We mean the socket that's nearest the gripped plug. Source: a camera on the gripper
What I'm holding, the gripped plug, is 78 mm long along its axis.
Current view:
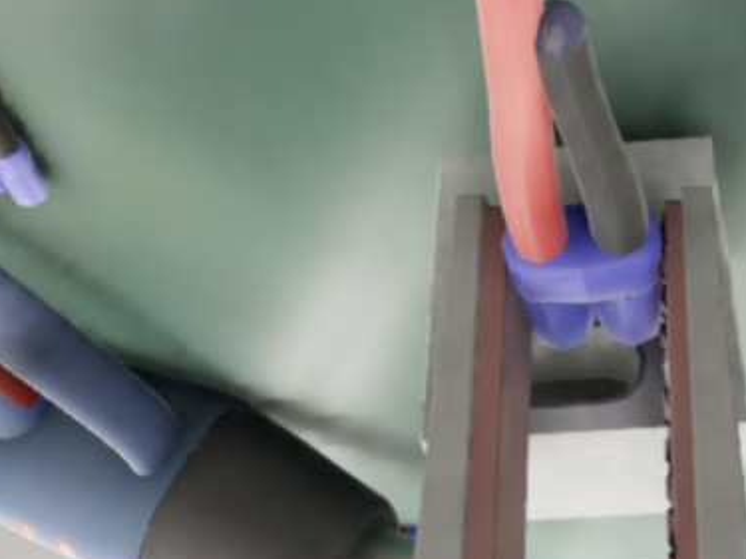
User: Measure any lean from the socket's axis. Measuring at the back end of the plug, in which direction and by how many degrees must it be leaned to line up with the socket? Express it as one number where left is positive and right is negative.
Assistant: -2°
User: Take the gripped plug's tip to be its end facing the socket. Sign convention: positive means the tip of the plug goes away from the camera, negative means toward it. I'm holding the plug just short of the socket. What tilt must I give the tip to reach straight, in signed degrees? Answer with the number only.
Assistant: -3
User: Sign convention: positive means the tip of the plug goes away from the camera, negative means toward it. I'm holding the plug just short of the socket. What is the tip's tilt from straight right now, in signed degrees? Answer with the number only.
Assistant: 3
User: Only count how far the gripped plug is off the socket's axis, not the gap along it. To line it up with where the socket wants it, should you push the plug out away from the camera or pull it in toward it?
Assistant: Pull in
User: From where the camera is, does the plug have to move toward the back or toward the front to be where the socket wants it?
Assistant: front
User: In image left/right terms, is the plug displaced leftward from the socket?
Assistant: No
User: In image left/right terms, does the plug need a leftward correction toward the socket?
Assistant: Yes
